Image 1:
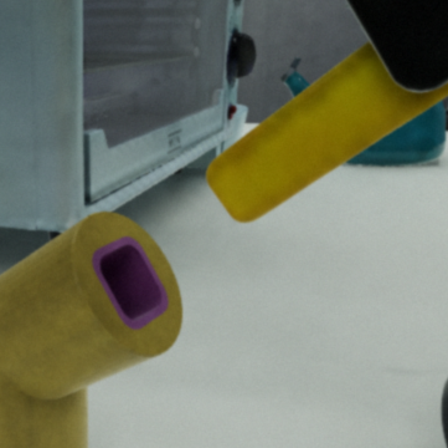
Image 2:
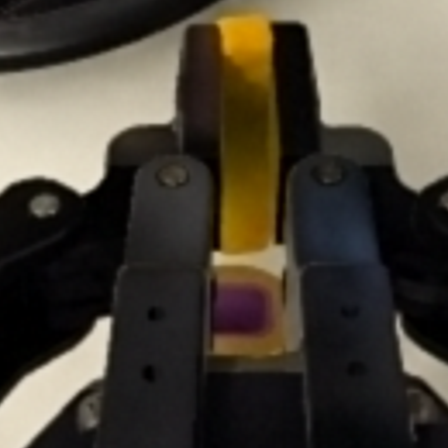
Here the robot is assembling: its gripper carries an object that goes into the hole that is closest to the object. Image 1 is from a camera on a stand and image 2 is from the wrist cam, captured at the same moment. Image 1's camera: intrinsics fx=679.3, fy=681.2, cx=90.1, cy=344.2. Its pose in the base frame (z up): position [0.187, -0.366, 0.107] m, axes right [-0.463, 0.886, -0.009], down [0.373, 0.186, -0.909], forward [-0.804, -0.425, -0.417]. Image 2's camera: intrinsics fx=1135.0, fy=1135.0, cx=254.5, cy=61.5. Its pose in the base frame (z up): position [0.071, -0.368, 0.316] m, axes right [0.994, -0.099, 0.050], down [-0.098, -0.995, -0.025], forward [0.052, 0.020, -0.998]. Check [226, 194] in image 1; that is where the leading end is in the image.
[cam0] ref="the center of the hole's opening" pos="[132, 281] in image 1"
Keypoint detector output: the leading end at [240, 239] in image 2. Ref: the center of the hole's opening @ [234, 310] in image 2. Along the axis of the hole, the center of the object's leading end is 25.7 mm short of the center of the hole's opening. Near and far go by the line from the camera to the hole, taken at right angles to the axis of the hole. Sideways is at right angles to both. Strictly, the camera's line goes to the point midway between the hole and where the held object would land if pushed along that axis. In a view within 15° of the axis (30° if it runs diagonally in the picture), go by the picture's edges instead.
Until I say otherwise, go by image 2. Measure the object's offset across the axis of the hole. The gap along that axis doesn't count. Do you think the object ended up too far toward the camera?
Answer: Yes
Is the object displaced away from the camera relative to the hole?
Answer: No
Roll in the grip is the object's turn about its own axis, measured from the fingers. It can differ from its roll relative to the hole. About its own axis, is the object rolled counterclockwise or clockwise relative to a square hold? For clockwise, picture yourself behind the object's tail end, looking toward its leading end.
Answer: counterclockwise
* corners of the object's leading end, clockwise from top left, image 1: [195, 176], [218, 158], [255, 210], [235, 232]
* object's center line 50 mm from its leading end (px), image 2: [246, 44]
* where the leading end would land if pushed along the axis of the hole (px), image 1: [117, 258]
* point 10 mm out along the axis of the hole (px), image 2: [235, 277]
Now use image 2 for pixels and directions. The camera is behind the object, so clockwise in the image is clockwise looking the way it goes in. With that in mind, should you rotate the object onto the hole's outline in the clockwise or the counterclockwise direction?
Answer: Rotate it in the clockwise direction.
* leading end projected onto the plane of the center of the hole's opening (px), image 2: [236, 327]
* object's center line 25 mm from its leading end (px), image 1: [363, 98]
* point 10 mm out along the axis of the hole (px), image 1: [171, 260]
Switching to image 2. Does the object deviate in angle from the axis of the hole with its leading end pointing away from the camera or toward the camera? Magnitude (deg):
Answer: away, 4°
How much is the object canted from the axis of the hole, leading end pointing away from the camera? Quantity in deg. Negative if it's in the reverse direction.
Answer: 4
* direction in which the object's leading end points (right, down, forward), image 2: [-0.03, 0.79, 0.61]
